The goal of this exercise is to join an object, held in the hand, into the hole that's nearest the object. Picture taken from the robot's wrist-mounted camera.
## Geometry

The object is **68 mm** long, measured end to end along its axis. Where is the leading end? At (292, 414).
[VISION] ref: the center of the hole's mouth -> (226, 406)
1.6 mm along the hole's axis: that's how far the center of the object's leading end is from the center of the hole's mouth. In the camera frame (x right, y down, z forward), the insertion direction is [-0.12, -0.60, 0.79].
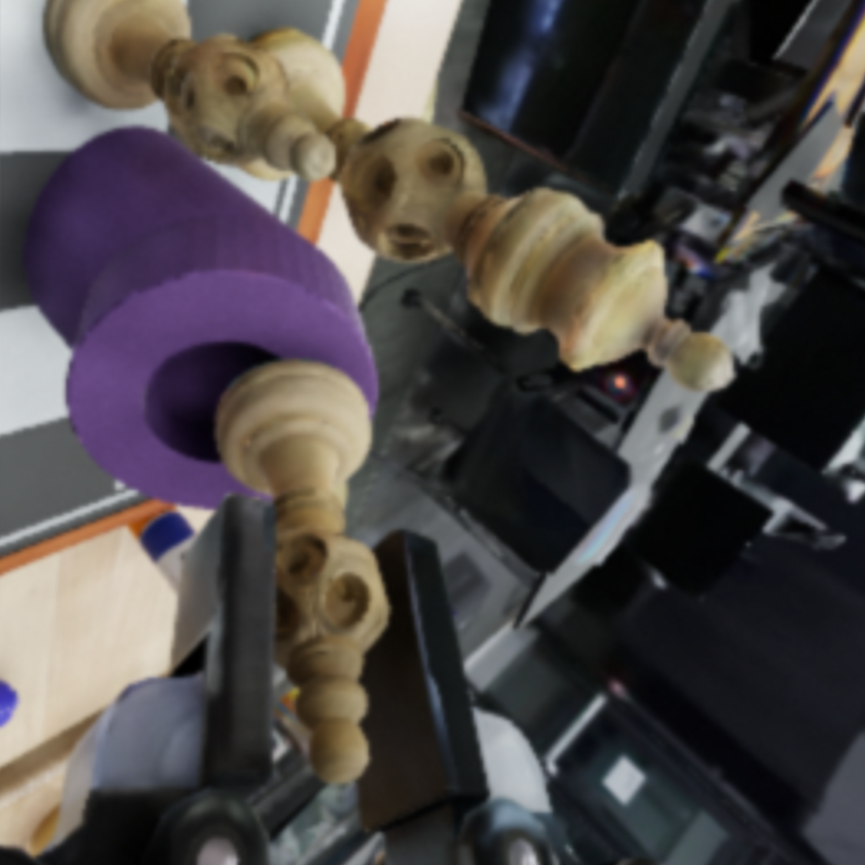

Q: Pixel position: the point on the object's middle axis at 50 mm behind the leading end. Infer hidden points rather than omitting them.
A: (319, 641)
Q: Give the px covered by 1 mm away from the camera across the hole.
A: 4.0
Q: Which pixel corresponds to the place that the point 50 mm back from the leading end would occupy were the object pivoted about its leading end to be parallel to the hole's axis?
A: (322, 646)
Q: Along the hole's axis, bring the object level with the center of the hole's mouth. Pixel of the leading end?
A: (291, 408)
